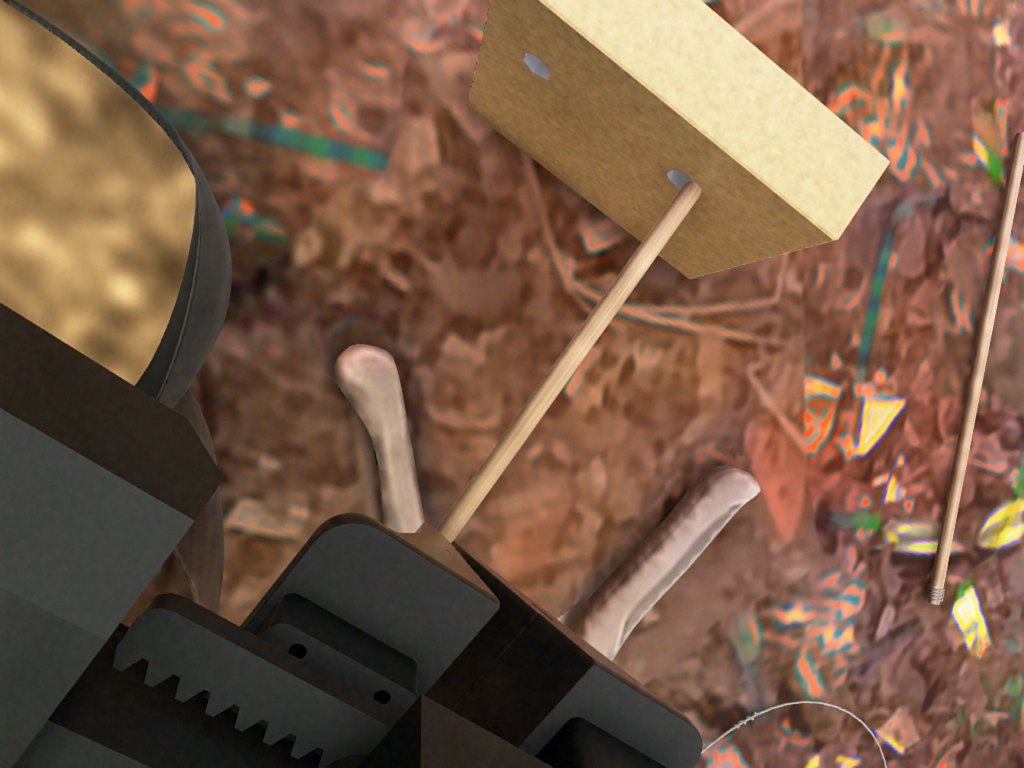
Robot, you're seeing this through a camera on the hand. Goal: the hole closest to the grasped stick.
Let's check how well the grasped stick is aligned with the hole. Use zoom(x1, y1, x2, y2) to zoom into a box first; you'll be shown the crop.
zoom(630, 120, 750, 240)
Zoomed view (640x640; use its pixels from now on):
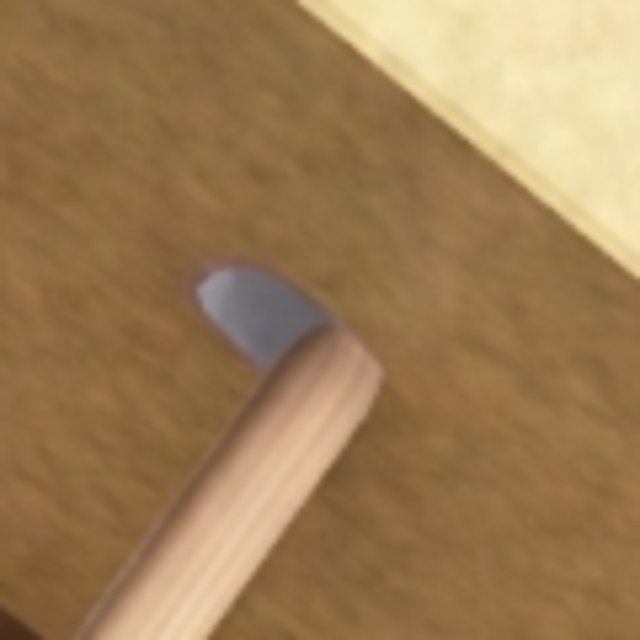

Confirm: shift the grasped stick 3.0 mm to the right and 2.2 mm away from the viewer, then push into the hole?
Not yet. That move goes the wrong way. Shift the grasped stick 3.0 mm to the left and 2.2 mm away from the viewer. Then push it straight in.
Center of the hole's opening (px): [283, 334]
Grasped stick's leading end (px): [343, 354]
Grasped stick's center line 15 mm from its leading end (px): [172, 592]
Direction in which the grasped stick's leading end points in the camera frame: [0.58, -0.81, 0.06]
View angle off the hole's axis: 66°
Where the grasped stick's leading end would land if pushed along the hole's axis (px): [345, 351]
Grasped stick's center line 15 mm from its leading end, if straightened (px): [176, 597]
